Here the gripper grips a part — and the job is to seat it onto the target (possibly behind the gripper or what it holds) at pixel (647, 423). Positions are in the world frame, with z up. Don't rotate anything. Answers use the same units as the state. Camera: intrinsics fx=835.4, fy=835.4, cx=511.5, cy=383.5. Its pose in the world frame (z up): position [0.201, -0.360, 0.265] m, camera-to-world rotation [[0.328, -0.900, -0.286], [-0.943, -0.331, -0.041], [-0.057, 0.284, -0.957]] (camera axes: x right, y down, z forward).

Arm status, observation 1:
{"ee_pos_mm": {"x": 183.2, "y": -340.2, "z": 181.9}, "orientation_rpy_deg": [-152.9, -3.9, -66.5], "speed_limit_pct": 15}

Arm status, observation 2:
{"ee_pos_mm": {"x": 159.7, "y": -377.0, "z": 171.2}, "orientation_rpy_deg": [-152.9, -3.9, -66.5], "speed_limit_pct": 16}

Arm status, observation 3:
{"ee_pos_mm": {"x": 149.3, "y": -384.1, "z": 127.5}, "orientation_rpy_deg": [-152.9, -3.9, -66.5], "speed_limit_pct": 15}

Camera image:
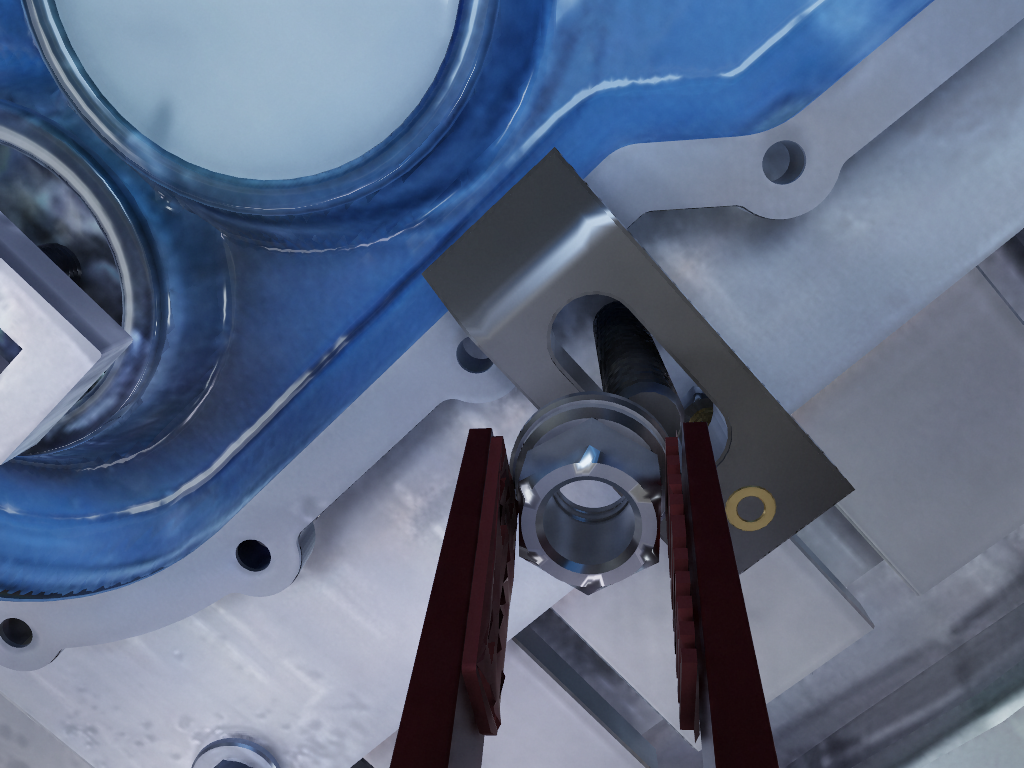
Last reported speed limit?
15%
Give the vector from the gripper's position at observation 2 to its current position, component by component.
{"x": -10.4, "y": -7.1, "z": -43.7}
